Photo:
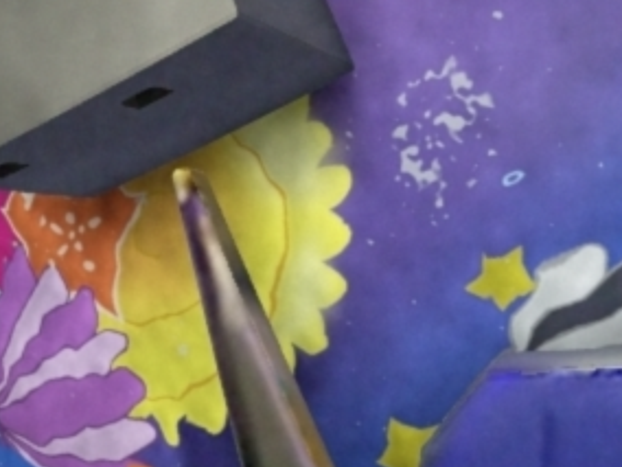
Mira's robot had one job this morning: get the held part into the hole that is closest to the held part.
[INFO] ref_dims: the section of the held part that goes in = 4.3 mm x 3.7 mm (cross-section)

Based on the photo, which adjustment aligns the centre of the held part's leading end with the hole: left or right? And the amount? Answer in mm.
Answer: 1.8 mm left
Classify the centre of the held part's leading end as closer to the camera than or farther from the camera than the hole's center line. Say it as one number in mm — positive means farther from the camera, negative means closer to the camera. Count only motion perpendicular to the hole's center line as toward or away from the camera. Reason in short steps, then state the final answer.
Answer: Leading end at (184, 169), hole at (145, 97)
Gap along the axis ≈ 11.0 mm
Pushed straight in, it lands at (156, 80)
Its miss has a component of 13.6 px closer to the camera
Scale that way ≈ 2.97 px/mm
Offset = 13.6 / 2.97 = 4.6 mm
So: -4.6
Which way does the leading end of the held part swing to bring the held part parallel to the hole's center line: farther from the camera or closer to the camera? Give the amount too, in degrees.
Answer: 11° closer
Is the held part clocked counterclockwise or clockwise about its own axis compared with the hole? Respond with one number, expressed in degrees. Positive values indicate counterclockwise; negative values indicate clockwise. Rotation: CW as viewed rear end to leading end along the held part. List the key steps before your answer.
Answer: Across its leading end, its midline runs from (175, 174) to (193, 163)
Matched to the hole, that would run from (175, 174) to (194, 163)
So it's rolled about 2° counterclockwise
So: 2
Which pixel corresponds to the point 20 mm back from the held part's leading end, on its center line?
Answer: (243, 337)
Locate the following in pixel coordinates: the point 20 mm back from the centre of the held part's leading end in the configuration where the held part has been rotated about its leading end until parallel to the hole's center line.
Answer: (241, 342)
